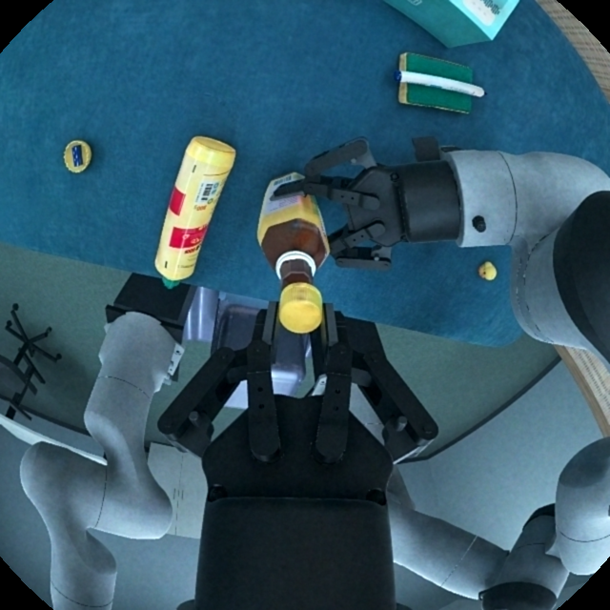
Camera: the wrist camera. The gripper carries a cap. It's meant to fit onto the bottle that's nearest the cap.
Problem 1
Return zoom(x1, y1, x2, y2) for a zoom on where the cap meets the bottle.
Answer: zoom(260, 250, 360, 350)
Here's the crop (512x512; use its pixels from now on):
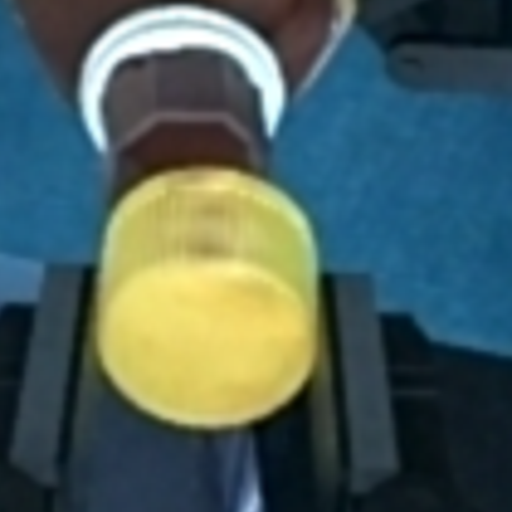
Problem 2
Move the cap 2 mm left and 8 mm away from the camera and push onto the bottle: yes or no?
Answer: No. That move goes the wrong way. Tilt the cap's tail end 5 degrees right, pivoting on its leading end. Shift the cap 2 mm left and 8 mm towards the camera. Then slide it straight on.
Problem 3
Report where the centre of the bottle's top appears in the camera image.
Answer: (187, 179)
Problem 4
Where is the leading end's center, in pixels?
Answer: (206, 255)
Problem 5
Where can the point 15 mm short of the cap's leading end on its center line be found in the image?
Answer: (203, 328)
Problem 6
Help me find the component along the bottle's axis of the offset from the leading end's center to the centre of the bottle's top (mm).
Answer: 7 mm
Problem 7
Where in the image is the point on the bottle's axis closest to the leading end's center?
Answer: (189, 210)
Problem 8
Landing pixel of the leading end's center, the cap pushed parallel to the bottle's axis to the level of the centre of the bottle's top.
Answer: (203, 223)
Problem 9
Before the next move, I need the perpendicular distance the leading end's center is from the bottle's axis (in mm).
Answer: 8 mm
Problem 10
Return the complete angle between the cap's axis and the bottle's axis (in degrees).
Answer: 5 degrees
